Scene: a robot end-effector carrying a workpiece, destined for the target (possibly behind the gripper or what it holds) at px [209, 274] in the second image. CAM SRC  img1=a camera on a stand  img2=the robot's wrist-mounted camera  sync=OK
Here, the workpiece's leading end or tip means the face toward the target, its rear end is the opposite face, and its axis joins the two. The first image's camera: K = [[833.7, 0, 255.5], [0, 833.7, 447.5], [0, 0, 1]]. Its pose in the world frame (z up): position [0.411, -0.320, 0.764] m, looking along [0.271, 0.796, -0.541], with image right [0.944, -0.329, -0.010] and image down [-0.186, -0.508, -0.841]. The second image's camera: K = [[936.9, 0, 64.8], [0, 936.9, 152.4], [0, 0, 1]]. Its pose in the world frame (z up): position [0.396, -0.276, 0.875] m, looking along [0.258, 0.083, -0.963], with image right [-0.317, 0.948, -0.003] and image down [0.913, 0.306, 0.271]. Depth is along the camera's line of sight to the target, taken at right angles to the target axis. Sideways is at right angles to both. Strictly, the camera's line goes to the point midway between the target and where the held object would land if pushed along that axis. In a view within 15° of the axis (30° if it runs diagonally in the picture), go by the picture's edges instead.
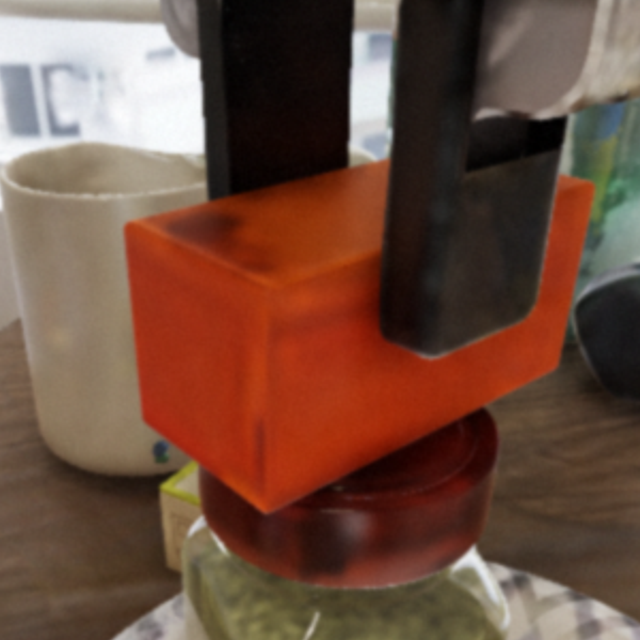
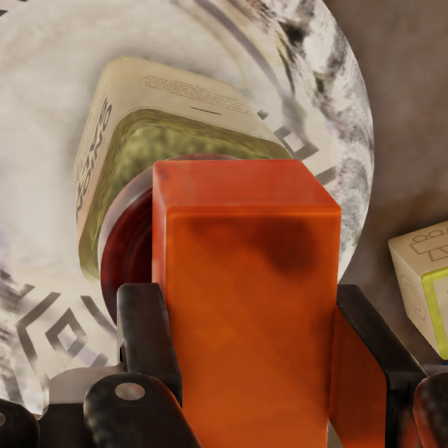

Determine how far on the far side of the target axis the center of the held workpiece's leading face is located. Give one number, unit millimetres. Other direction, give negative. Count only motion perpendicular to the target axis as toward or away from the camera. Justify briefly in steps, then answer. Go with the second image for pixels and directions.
The second image: leading end at (222, 301), target at (209, 274)
The first image: leading end at (359, 395), target at (345, 421)
Let g be the gap along the axis, d the offset away from the second image's camera, and s the offset to the right in the second image
s ≈ 0.6 mm
In the second image it looks 5.9 mm out along the axis: 0.42 g + 0.91 d = 5.9
In the first image it looks 4.0 mm out along the axis: 0.86 g + 0.47 d + 0.21 s = 4.0
Solving: g = 1.3 mm, d = 5.9 mm
So: +5.9
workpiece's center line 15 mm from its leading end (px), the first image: (366, 301)
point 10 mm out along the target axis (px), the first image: (349, 359)
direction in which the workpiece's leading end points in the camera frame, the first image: [0.01, 0.84, 0.55]
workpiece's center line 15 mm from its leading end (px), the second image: (235, 335)
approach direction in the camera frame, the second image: [0.00, -0.27, 0.96]
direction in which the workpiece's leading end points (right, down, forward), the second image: [0.01, -0.27, 0.96]
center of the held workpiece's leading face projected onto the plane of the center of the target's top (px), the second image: (221, 298)
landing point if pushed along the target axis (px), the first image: (359, 403)
